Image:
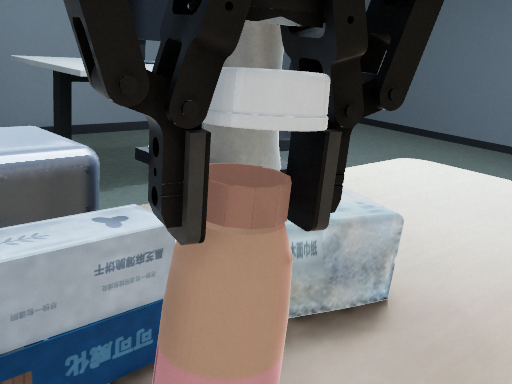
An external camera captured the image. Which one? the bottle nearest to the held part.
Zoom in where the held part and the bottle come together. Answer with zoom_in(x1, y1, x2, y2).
zoom_in(110, 10, 380, 280)
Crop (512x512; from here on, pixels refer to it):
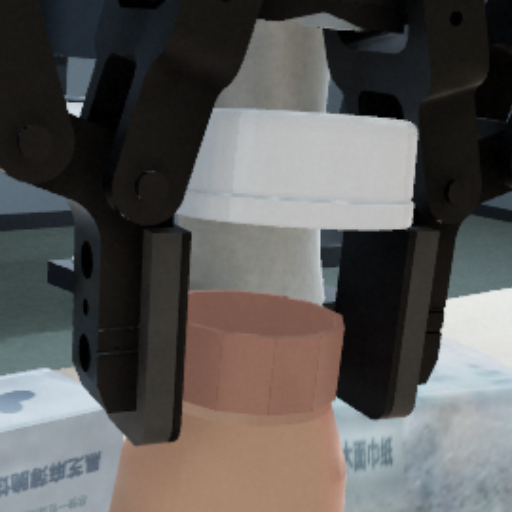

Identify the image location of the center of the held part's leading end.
(292, 218)

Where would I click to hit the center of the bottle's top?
(252, 310)

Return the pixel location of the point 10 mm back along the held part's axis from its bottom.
(295, 159)

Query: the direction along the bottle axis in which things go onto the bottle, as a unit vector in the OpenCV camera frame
[-0.09, 0.96, 0.28]

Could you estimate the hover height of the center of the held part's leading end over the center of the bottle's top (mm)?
19

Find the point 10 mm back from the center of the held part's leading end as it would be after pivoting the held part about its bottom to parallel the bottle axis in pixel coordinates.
(297, 160)

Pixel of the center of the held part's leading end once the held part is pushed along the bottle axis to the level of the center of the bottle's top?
(281, 327)

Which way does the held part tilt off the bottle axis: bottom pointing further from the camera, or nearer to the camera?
nearer

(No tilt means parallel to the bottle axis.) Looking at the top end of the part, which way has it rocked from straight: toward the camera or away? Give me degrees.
Away from the camera, 5°

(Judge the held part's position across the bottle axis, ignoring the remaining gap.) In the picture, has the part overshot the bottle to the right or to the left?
It has overshot to the right.

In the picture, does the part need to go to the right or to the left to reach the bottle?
It needs to go to the left.

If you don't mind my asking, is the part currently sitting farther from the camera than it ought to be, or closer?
closer

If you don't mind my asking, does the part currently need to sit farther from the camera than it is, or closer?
farther

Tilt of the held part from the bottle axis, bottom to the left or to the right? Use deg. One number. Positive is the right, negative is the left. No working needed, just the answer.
2

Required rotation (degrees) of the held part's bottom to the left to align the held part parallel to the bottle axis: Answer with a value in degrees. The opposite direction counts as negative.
2
